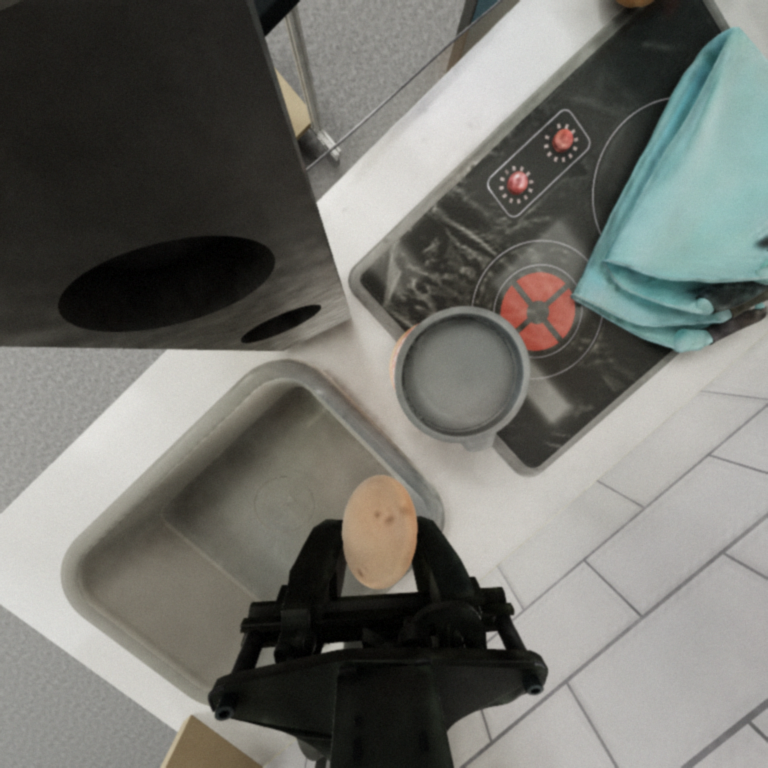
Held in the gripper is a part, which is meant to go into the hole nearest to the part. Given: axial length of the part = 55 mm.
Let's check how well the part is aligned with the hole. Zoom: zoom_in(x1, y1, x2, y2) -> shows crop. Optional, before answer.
zoom_in(90, 190, 560, 660)
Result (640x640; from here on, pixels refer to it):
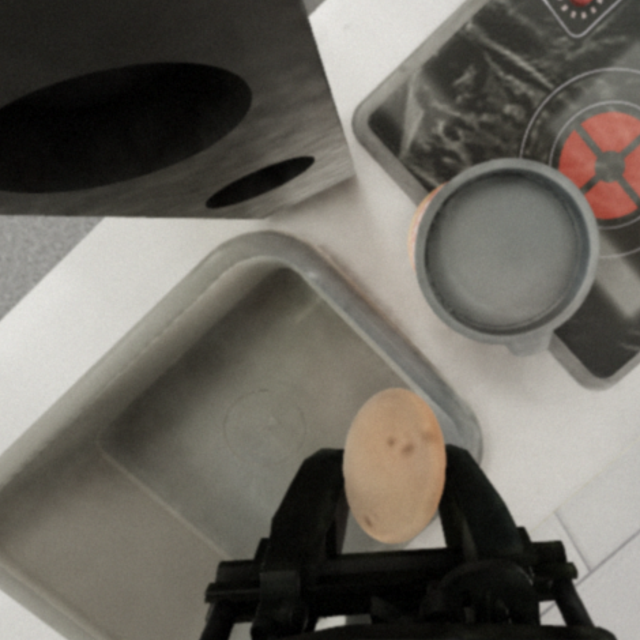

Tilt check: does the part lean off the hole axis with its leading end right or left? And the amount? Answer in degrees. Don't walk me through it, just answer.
27° right

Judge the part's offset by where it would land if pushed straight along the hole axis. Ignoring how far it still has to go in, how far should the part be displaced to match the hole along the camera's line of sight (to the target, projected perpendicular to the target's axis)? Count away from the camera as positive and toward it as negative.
-10.3 mm

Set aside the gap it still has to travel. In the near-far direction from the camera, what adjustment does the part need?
Move it nearer the camera.
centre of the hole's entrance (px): x=262, y=183
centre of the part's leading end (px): x=397, y=392
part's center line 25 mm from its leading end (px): x=394, y=457
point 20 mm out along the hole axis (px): x=295, y=244
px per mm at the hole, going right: 3.5
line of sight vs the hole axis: 78°
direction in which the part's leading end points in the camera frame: [0.04, -0.99, -0.15]
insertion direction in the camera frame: [-0.44, -0.89, -0.14]
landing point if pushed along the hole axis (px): x=286, y=179
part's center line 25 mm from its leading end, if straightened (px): x=427, y=450
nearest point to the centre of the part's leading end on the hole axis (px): x=385, y=415
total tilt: 28°
